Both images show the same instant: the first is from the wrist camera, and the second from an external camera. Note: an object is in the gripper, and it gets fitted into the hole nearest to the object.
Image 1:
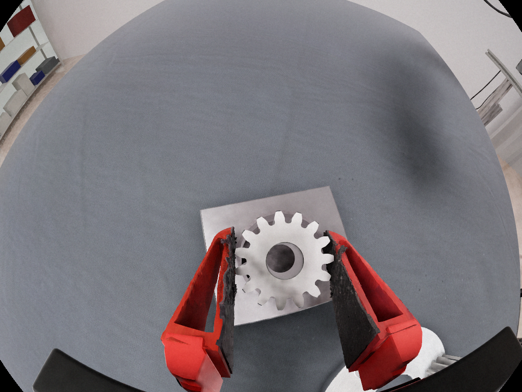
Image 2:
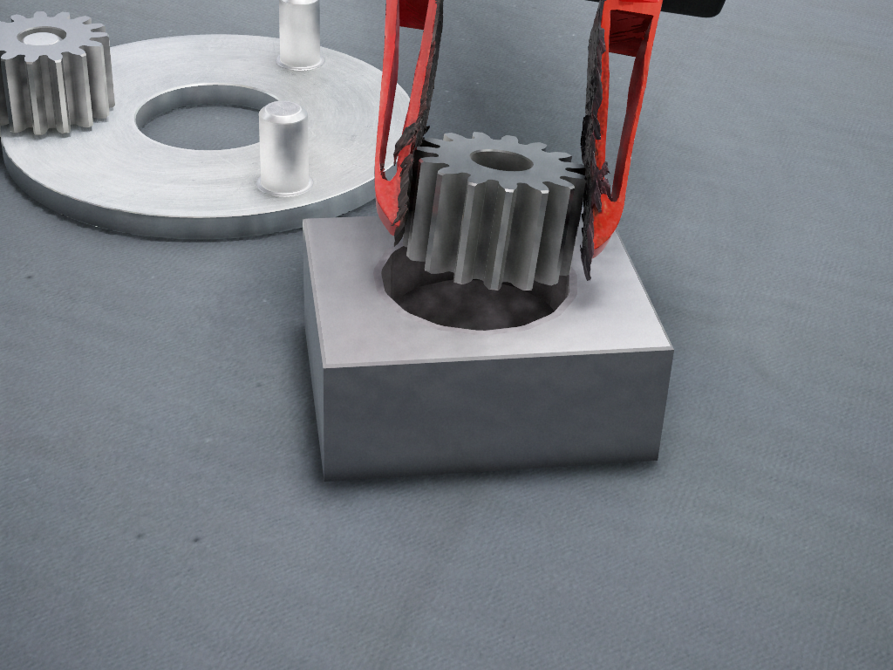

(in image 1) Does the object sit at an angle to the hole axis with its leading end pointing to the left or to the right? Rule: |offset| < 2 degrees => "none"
Right
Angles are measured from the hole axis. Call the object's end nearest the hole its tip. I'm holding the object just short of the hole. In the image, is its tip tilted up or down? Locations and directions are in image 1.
Up
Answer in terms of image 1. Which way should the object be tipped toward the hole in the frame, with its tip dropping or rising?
dropping
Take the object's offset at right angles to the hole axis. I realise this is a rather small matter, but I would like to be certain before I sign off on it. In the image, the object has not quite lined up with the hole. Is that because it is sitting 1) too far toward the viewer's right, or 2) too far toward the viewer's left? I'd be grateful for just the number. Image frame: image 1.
2
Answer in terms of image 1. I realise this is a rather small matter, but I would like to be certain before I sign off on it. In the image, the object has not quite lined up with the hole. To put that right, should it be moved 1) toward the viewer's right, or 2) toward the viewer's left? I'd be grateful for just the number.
1
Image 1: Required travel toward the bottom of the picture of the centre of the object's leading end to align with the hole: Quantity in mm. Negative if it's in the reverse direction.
-3.4
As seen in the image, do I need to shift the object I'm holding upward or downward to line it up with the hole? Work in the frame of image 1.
upward
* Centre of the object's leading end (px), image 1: [280, 258]
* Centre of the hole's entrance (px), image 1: [283, 253]
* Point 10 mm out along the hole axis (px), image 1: [286, 250]
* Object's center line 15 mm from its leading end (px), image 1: [282, 259]
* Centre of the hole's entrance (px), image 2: [475, 277]
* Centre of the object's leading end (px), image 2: [486, 256]
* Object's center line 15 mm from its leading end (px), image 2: [495, 200]
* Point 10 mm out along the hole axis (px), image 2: [477, 243]
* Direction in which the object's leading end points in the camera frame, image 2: [-0.13, 0.90, 0.42]
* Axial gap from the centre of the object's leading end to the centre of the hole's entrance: 4.4 mm
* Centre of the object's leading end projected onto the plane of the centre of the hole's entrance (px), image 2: [485, 271]
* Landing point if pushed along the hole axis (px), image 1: [279, 259]
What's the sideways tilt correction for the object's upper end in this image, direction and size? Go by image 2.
Left, 5°
